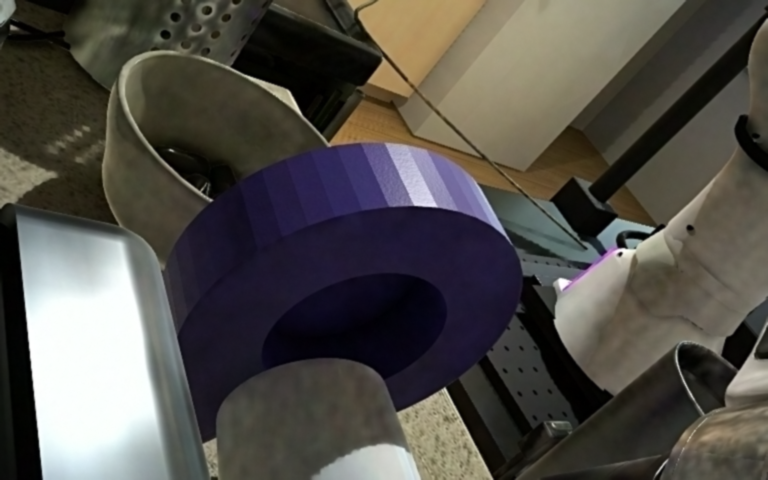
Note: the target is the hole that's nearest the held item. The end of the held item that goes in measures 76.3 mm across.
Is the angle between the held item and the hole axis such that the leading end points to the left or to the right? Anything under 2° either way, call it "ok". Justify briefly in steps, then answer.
Leading end at (301, 400)
30 mm back along its center line: (315, 466)
If it were straight, that would be at (319, 464)
The difference has a component of 5.2 px to the left
At about 2.54 px/mm, that's 5.2 / 2.54 = 2.0 mm
Its back end leans asin(2.0 / 30) = 4° that way, so its leading end points to the right
So: right

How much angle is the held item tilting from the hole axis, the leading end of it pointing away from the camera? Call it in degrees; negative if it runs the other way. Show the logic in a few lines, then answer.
If it were straight, the held item would be seen about 59° from end-on
It's seen about 62° from end-on
Its back end leans 62 - 59 = 3° further from the camera, so its leading end points nearer to the camera
So: -3

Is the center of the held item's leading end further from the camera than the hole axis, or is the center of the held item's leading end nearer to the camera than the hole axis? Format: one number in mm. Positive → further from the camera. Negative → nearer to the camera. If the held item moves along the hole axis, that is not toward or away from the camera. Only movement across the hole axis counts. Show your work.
Leading end at (301, 400), hole at (356, 338)
Gap along the axis ≈ 9.0 mm
Pushed straight in, it lands at (296, 383)
Its miss has a component of 23.8 px further from the camera
Scale that way ≈ 1.29 px/mm
Offset = 23.8 / 1.29 = 18.4 mm
So: 18.4
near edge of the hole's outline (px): (342, 280)
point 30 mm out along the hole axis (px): (378, 398)
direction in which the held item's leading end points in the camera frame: [-0.24, -0.76, 0.61]
